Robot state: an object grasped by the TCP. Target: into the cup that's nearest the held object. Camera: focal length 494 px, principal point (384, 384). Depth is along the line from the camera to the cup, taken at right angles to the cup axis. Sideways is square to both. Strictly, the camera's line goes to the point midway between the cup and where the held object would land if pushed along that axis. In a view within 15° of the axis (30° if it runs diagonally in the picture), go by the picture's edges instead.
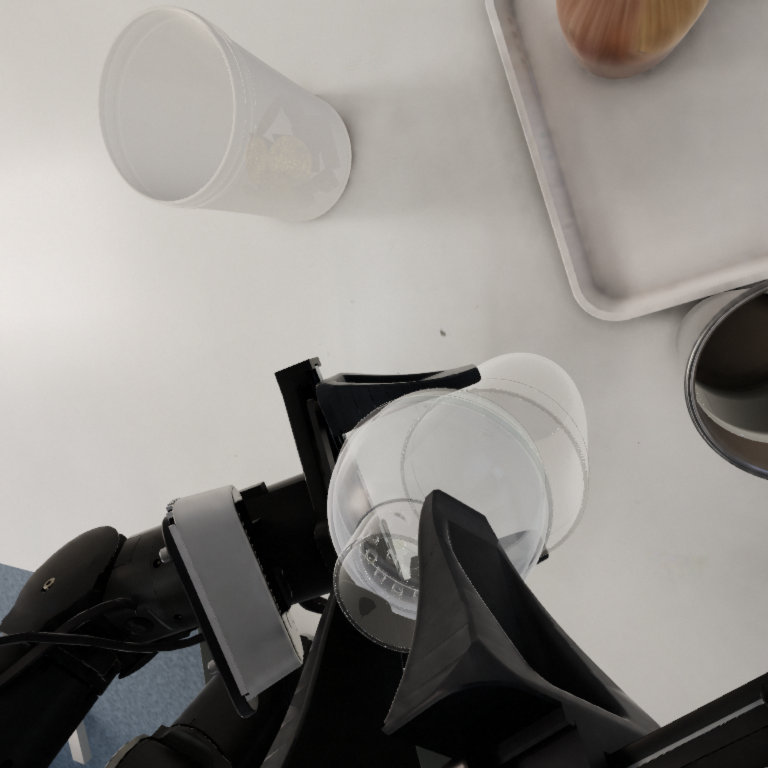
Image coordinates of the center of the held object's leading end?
(445, 479)
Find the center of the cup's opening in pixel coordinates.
(487, 478)
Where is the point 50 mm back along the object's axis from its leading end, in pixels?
(418, 544)
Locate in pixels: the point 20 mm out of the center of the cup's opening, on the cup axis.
(479, 497)
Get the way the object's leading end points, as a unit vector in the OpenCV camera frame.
[0.30, -0.26, 0.92]
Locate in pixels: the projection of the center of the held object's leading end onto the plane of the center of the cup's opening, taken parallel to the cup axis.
(458, 460)
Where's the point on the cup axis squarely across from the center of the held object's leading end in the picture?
(478, 500)
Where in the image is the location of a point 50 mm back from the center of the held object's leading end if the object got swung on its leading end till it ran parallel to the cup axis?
(407, 537)
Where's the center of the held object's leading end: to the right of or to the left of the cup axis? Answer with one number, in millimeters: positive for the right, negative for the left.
-15.8
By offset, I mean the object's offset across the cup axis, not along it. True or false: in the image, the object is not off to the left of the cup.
False
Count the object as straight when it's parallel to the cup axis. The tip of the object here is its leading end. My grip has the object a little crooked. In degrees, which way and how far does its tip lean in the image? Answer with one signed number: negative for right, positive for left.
5°
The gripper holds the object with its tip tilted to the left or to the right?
The tip is tilted to the left.
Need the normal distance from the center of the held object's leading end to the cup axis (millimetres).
15.8 mm
